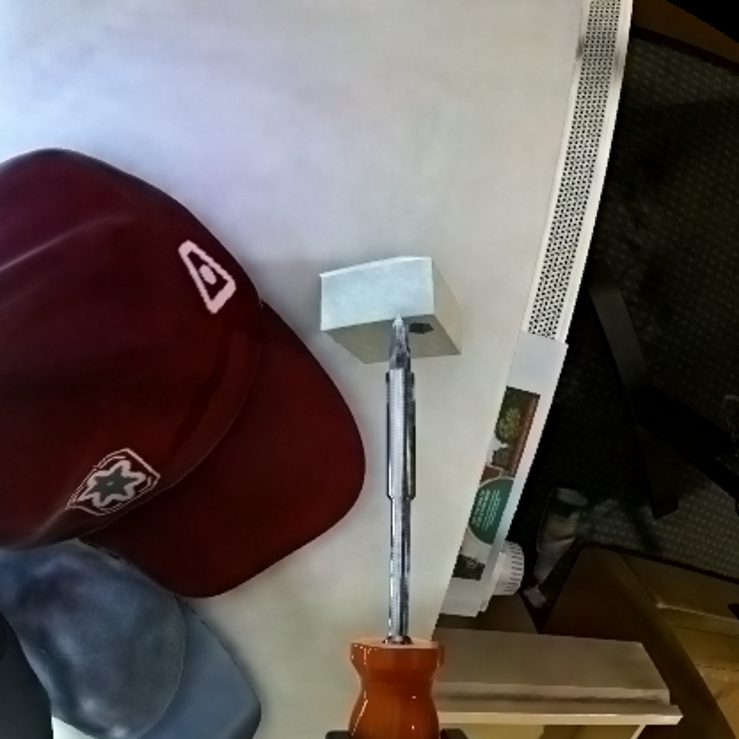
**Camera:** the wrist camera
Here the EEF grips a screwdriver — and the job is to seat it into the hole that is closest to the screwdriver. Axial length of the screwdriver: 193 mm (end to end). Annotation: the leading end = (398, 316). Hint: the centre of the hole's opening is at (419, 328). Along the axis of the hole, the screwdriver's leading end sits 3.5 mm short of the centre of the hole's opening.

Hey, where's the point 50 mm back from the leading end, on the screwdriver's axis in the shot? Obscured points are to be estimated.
(401, 458)
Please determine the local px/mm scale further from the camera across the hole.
1.2
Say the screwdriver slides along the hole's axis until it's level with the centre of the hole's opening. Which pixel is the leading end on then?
(398, 307)
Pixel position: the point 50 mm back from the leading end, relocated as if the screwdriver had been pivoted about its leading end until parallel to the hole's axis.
(399, 458)
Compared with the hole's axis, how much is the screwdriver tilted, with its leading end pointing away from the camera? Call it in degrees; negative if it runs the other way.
0
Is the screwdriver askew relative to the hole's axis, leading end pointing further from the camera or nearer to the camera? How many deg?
0 deg
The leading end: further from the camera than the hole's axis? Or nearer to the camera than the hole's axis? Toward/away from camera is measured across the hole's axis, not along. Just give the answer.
Nearer
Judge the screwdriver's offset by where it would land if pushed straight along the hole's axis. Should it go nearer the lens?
No
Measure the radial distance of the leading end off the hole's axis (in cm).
1.8 cm
